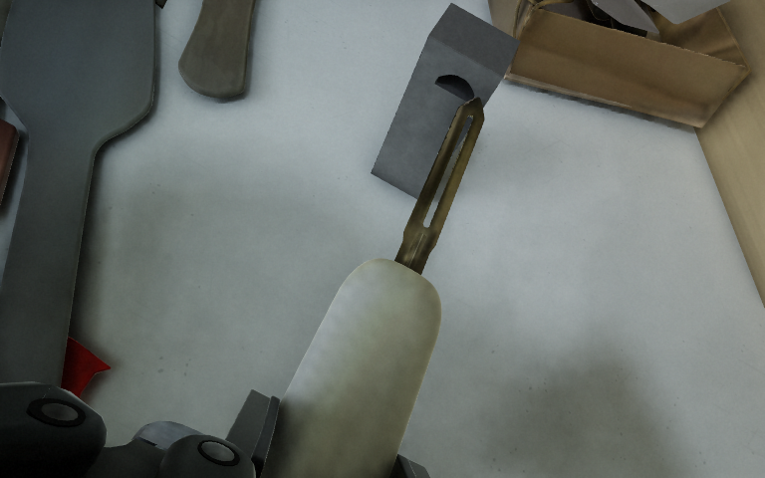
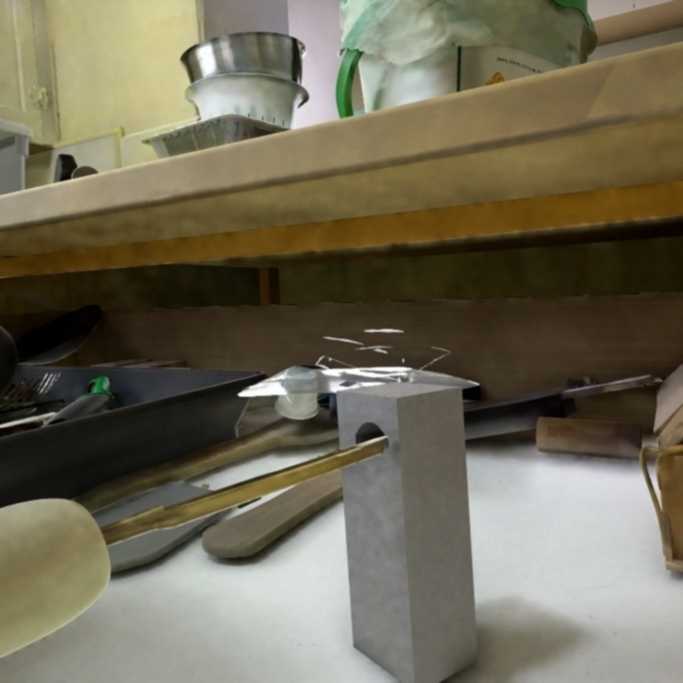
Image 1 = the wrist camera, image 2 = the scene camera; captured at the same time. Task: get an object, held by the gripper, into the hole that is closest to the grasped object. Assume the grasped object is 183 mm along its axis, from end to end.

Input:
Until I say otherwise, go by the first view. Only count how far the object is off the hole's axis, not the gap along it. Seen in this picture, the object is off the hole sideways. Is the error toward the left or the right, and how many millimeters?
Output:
Toward the right, 8.3 mm

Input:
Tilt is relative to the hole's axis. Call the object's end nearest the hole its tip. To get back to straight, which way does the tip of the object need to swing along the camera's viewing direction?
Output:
Away from the camera

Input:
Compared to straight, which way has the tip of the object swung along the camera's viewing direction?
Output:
Toward the camera

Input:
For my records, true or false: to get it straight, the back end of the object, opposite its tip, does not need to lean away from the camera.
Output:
True
